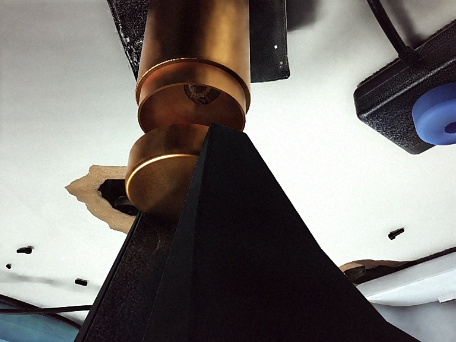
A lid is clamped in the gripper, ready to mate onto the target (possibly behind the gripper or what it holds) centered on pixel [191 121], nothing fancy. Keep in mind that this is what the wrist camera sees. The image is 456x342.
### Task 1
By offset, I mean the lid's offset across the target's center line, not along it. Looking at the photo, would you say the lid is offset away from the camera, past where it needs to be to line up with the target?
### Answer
Yes
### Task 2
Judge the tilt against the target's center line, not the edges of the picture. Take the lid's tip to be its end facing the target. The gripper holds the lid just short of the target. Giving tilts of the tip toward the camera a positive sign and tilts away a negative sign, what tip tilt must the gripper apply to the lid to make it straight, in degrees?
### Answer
+4°
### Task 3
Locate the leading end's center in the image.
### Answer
[188, 164]
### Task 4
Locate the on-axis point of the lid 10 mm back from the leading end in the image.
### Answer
[186, 193]
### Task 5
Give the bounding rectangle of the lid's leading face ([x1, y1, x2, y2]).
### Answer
[128, 123, 247, 198]
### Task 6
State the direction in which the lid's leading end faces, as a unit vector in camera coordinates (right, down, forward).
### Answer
[0.00, -0.78, 0.62]
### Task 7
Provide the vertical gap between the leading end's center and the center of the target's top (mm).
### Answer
10.2 mm
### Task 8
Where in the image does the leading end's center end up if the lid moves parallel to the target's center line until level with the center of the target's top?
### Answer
[190, 135]
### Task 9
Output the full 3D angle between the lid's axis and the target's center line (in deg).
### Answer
4 deg
